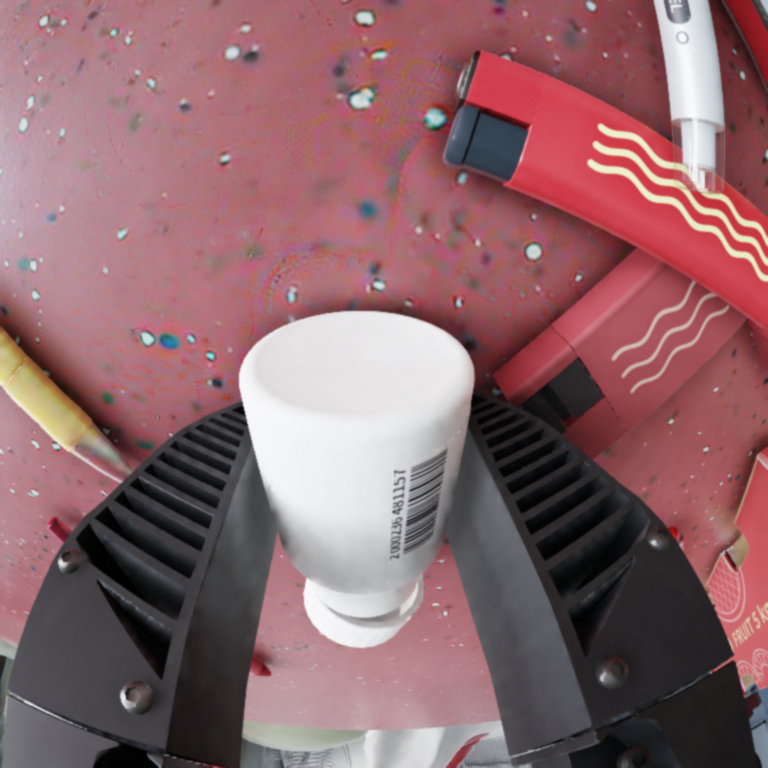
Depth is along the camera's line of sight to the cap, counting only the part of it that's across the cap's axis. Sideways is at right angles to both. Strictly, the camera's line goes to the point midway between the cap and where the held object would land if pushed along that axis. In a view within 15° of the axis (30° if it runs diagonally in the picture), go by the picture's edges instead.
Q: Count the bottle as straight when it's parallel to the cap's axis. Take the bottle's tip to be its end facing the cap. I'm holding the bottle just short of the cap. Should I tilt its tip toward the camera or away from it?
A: Toward the camera.
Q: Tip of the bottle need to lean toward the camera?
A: Yes
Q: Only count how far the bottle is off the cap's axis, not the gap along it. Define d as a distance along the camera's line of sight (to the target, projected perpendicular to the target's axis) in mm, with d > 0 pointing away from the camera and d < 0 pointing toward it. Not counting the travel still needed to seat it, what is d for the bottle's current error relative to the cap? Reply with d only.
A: -3
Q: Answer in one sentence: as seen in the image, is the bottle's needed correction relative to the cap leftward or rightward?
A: Its needed correction is rightward.
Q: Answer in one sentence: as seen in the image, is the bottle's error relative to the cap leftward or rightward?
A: Its error is leftward.
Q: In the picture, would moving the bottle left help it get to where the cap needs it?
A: No
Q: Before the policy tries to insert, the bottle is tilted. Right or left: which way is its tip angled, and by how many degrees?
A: Right, 13.8 degrees
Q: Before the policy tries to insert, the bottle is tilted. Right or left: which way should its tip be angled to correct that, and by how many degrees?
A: Left, 13.8 degrees
